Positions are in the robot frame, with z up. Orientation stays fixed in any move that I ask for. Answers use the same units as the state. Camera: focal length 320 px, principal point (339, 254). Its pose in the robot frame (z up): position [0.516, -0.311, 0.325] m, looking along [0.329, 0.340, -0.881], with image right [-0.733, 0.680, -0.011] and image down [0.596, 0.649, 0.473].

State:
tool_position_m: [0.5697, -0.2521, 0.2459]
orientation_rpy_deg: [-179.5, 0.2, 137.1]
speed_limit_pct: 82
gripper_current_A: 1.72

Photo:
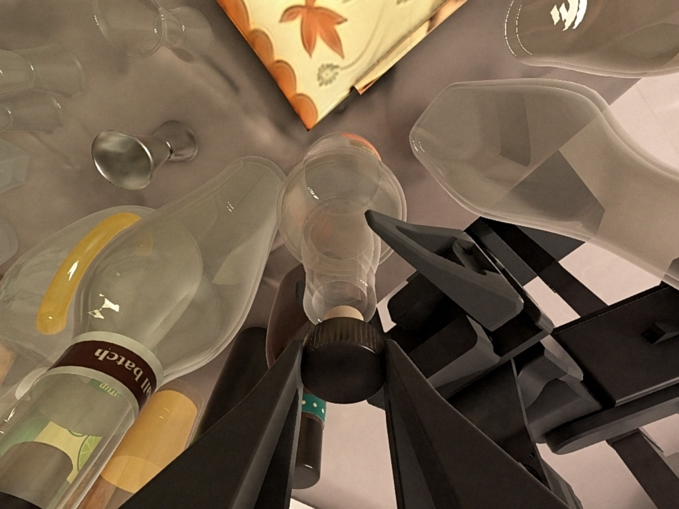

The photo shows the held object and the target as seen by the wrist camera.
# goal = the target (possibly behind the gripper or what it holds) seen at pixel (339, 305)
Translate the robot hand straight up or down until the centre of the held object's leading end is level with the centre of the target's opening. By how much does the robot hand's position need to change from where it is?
[0.0000, 0.0000, -0.0069]
